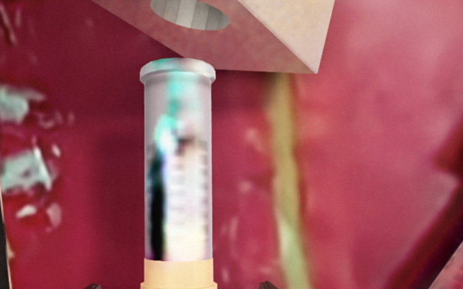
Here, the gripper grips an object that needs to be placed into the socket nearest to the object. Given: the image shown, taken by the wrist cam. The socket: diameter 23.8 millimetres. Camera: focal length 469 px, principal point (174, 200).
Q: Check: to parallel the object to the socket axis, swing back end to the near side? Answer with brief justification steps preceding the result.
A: If it were straight, the object would be seen about 77° from end-on
It's seen about 73° from end-on
Its back end leans 77 - 73 = 4° to the near side, so its leading end points to the far side
=> No

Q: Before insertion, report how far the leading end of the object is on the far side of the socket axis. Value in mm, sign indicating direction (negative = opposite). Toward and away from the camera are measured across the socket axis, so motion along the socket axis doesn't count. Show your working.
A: Leading end at (177, 69), socket at (189, 14)
Gap along the axis ≈ 15.1 mm
Pushed straight in, it lands at (188, 20)
Its miss has a component of 6.5 px to the far side
Scale that way ≈ 1.14 px/mm
Offset = 6.5 / 1.14 = 5.7 mm
=> 5.7

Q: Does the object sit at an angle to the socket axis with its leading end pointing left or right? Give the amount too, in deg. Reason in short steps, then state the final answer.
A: Leading end at (177, 69)
50 mm back along its center line: (178, 231)
If it were straight, that would be at (142, 226)
The difference has a component of 35.8 px right
At about 3.23 px/mm, that's 35.8 / 3.23 = 11.1 mm
Its back end leans asin(11.1 / 50) = 13° that way, so its leading end points left
=> Left, 13 deg

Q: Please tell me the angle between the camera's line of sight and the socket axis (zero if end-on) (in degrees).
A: 71 deg

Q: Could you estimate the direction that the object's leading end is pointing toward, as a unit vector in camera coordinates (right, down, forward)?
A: [-0.01, -1.00, 0.03]
